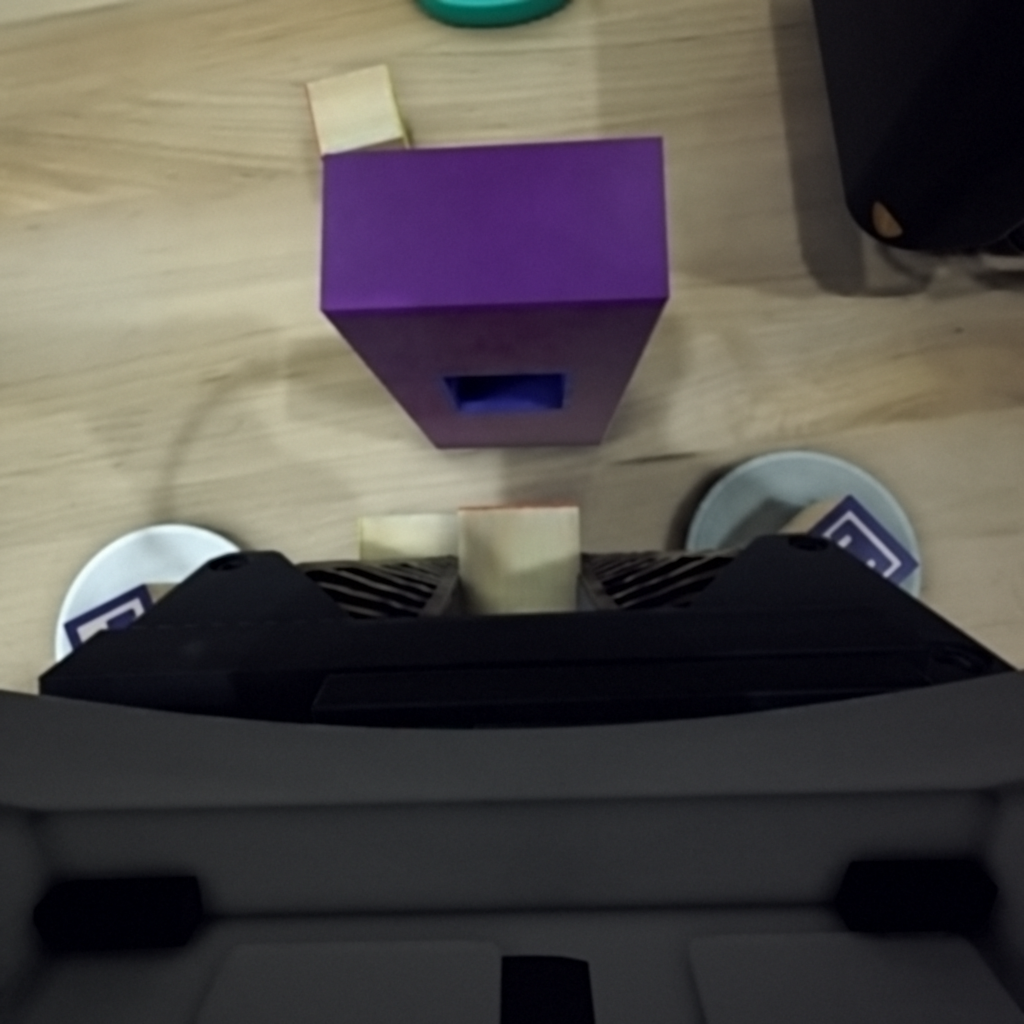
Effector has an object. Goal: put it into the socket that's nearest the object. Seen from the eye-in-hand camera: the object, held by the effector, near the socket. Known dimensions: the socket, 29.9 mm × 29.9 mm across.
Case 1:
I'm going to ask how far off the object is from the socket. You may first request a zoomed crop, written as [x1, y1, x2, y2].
[320, 240, 730, 650]
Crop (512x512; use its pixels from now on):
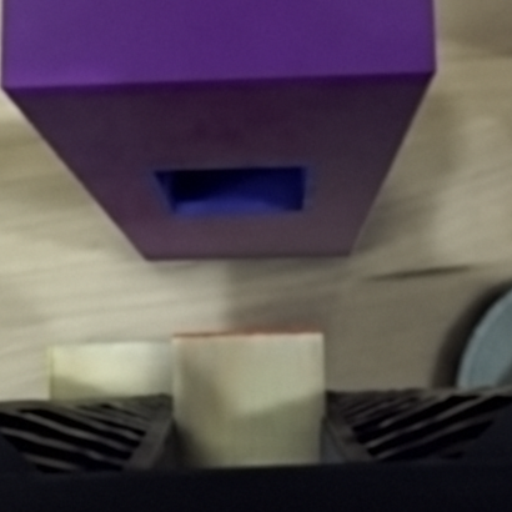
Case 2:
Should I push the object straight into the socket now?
Not yet. Twist the object 2 degrees counterclockwise, as seen from its back end. Shift the object 2.3 mm left and 3.3 mm to the near side. Then slide it straight in.
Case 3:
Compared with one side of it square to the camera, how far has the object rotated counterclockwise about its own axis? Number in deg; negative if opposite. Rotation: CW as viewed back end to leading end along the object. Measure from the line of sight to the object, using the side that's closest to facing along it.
0
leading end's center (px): [247, 338]
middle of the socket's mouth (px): [234, 192]
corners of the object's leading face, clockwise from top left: [172, 333], [322, 329], [309, 341], [185, 345]
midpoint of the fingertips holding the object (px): [249, 390]
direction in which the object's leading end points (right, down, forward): [-0.03, -1.00, 0.09]
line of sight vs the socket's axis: 72 degrees
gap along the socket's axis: 30.7 mm
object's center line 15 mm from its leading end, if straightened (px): [248, 408]
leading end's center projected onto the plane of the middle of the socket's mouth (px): [245, 197]
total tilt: 2 degrees
